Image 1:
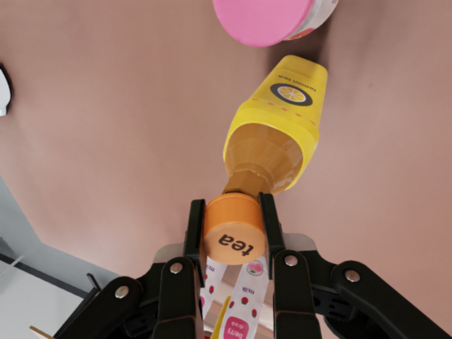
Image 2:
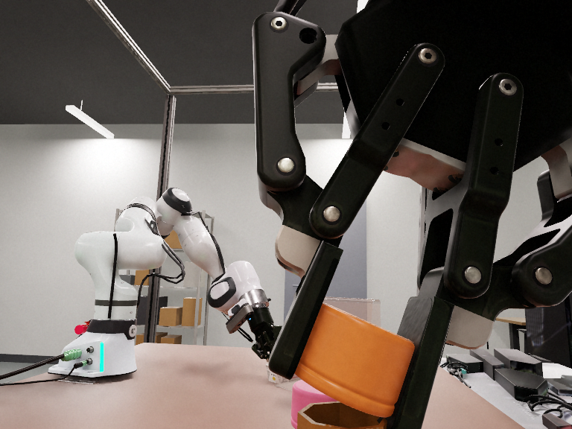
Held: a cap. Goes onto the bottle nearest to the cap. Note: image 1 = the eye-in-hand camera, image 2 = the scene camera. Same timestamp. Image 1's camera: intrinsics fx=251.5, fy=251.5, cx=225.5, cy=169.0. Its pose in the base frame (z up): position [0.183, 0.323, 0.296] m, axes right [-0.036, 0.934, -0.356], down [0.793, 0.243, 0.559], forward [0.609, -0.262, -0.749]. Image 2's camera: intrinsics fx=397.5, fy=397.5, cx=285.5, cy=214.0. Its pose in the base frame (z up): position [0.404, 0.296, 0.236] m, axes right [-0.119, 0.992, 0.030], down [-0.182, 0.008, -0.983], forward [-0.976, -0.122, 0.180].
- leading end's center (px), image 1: (233, 213)
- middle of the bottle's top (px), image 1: (240, 206)
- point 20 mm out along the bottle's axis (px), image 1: (227, 233)
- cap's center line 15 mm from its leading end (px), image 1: (234, 236)
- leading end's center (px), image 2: (337, 390)
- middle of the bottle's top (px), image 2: (343, 414)
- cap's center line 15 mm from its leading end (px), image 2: (357, 339)
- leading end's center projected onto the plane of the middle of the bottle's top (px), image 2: (337, 414)
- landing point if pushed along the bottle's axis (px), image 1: (237, 205)
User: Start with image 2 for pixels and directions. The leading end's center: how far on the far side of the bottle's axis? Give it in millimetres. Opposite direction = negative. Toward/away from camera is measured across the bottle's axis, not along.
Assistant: -1
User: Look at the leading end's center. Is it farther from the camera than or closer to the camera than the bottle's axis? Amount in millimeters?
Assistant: 1 mm closer
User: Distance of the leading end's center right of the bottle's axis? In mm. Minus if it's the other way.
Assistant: -2
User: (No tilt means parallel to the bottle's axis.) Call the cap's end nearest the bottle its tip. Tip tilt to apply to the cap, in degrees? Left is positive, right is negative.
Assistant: -21.5°
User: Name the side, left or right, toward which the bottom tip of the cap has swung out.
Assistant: left
